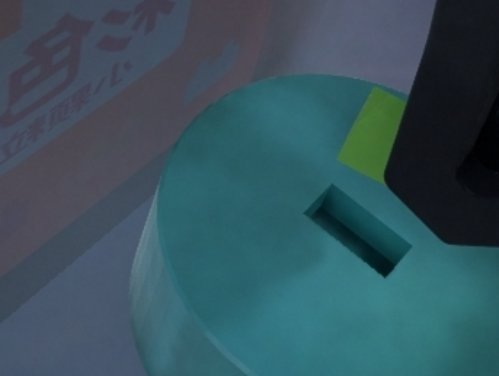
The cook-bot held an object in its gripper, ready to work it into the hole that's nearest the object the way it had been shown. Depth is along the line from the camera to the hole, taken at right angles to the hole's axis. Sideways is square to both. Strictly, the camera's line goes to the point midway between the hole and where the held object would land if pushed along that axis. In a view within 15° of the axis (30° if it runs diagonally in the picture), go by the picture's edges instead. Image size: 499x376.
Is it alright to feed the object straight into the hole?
Not yet. Turn the object 15° clockwise, as seen from its back end. Then slide it straight in.
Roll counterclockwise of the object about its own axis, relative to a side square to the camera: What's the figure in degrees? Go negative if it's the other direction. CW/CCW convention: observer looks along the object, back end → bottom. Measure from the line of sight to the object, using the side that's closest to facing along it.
7
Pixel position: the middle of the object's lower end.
[392, 166]
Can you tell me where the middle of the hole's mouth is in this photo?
[358, 229]
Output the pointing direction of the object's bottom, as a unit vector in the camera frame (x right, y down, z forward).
[-0.25, 0.60, 0.76]
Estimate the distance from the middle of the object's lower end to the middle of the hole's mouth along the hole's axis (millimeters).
18 mm
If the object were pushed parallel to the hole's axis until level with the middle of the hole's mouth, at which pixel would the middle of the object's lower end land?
[356, 228]
